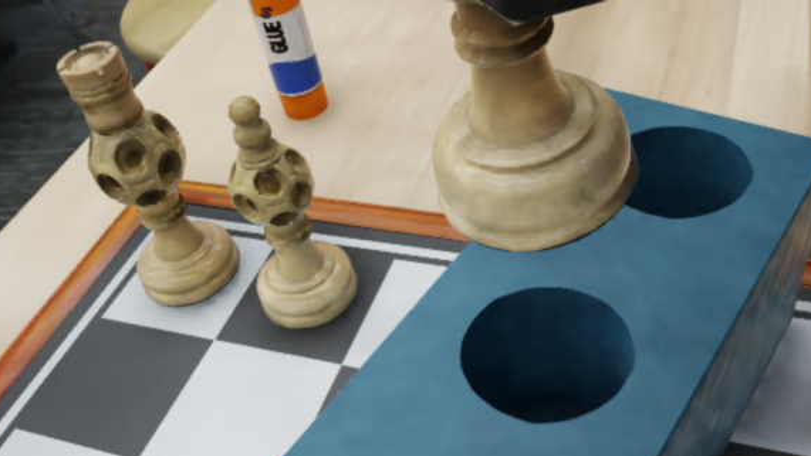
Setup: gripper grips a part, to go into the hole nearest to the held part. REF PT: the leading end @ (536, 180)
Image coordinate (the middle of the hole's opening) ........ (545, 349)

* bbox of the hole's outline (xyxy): [460, 287, 634, 422]
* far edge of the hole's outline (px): (541, 285)
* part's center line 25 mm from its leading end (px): (505, 35)
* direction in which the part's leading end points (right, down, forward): [0.26, 0.64, 0.73]
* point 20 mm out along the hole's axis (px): (540, 269)
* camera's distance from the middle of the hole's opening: 14.4 cm
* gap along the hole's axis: 35.5 mm
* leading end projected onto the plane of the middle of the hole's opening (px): (547, 335)
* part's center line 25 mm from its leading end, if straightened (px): (525, 24)
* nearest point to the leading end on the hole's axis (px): (534, 194)
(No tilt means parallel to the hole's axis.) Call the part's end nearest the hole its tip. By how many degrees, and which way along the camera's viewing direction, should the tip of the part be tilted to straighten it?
4.0° toward the camera
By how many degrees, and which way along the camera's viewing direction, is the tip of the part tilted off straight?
4.0° away from the camera
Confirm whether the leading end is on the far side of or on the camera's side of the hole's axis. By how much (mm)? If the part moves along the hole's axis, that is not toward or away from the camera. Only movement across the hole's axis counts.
far side, 3.0 mm
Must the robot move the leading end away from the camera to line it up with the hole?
no
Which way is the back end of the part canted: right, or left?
It's canted left.
